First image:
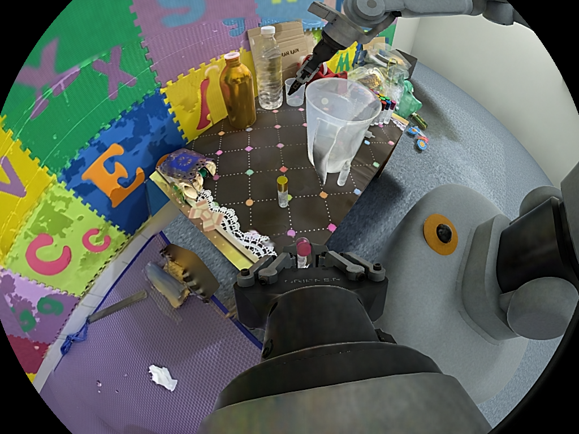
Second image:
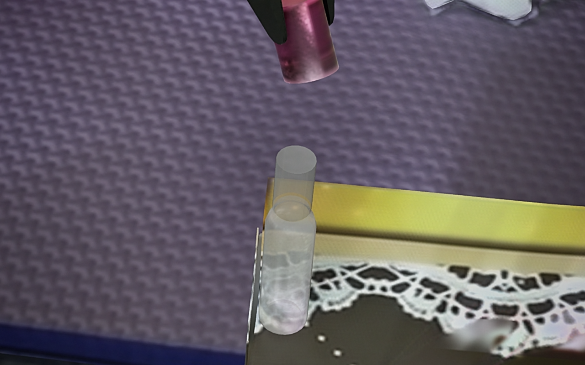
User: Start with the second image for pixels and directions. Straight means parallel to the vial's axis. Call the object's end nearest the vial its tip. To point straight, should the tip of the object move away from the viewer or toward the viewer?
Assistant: away

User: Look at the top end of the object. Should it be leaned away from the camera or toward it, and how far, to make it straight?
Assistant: Toward the camera, 26 degrees

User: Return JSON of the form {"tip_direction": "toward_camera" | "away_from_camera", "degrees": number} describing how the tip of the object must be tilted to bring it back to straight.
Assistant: {"tip_direction": "away_from_camera", "degrees": 26}

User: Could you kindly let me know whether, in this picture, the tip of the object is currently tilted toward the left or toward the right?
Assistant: The tip is tilted toward the right.

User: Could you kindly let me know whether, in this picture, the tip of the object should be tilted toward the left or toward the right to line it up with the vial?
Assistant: The tip should be tilted toward the left.

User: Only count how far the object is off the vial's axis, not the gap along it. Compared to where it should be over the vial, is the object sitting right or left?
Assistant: right
